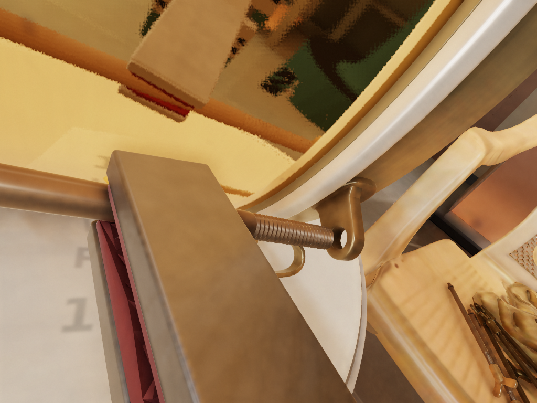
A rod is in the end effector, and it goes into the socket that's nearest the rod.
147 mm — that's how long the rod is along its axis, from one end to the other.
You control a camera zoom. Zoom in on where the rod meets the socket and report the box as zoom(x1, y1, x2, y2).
zoom(210, 160, 380, 330)
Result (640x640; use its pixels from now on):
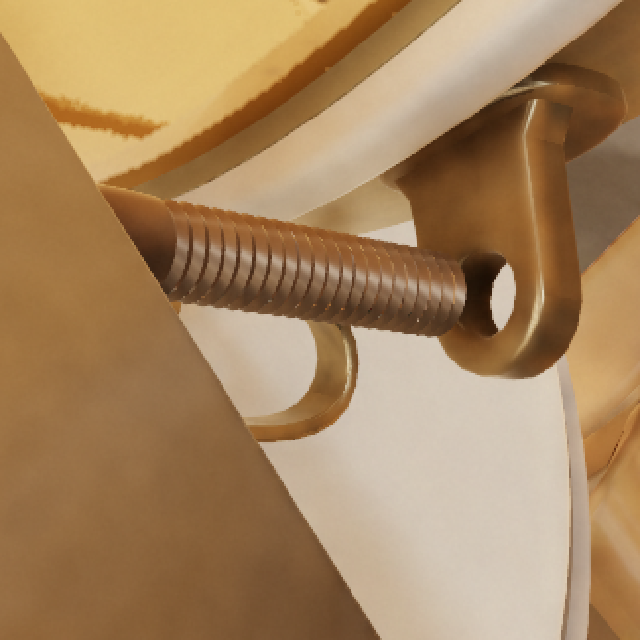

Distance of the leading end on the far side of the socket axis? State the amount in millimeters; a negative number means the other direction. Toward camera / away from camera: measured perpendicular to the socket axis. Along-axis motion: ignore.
0.3

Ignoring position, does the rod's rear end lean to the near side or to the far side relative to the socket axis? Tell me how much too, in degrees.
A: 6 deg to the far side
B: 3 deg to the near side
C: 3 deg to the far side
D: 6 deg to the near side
D

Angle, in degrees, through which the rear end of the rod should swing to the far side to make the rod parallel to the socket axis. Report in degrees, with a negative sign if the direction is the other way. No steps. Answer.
6
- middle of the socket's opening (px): x=480, y=293
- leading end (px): x=441, y=295
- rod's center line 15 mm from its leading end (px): x=283, y=268
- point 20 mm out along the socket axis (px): x=254, y=257
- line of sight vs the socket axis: 49 deg
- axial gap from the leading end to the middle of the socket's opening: 3.4 mm
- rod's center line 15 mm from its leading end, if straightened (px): x=270, y=268
